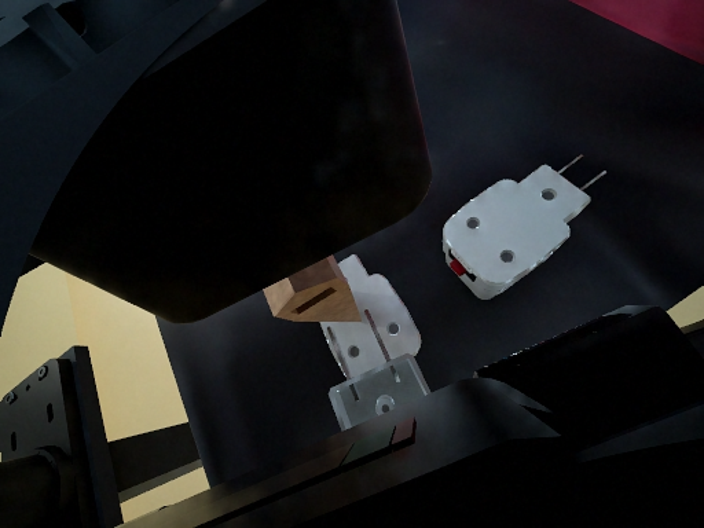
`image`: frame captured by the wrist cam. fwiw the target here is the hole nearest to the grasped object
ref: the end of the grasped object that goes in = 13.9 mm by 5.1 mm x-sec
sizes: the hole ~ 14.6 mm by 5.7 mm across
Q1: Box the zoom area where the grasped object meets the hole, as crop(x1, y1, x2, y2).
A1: crop(220, 250, 420, 450)
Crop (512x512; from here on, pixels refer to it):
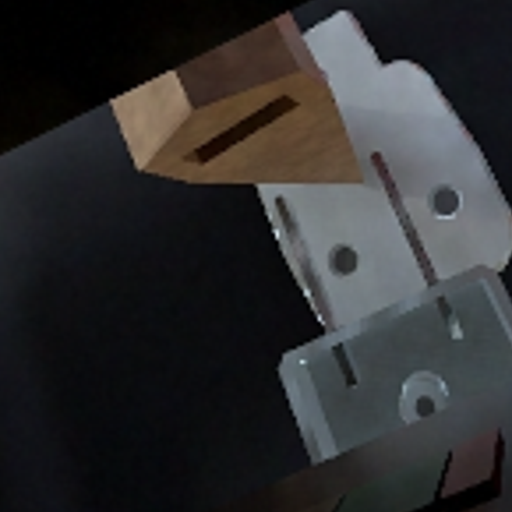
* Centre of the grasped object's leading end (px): [328, 177]
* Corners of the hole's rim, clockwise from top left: [179, 159], [284, 94], [300, 104], [201, 165]
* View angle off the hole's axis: 70°
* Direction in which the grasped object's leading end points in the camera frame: [-0.39, -0.86, 0.34]
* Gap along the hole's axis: 8.5 mm
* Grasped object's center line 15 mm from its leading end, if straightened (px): [387, 291]
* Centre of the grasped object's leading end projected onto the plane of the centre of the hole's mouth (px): [298, 118]
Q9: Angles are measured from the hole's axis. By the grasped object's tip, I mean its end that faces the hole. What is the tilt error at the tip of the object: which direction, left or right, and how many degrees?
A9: Right, 4°
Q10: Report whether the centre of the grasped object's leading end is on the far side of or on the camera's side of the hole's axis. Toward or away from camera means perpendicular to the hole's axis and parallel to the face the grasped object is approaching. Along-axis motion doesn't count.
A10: Far side
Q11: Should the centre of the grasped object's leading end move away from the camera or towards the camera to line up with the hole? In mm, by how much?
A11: 5.2 mm towards
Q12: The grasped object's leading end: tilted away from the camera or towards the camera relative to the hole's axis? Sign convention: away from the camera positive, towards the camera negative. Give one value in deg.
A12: -4
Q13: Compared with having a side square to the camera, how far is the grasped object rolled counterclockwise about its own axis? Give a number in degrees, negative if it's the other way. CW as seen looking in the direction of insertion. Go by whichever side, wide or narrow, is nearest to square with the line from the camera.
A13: 3
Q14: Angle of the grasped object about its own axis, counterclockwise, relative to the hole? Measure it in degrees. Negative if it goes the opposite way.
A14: -10
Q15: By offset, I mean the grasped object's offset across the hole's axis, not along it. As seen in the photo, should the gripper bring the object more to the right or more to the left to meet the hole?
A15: It should bring it more to the left.
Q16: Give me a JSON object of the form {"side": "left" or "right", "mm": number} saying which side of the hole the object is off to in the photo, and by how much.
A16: {"side": "right", "mm": 6.9}
